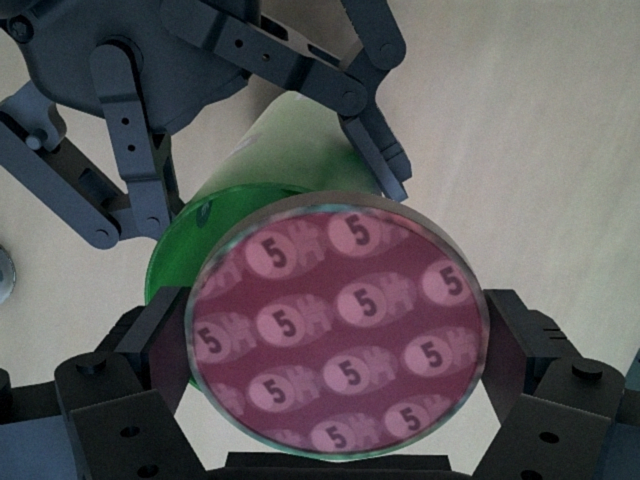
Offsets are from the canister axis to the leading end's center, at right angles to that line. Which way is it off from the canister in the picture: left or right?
Right

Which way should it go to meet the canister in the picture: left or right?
Left

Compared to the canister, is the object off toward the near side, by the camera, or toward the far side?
Toward the near side, 2.1 mm.

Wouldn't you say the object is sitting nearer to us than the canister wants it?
Yes

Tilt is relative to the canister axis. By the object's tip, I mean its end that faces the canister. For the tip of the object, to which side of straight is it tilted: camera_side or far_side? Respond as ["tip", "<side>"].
["tip", "camera_side"]
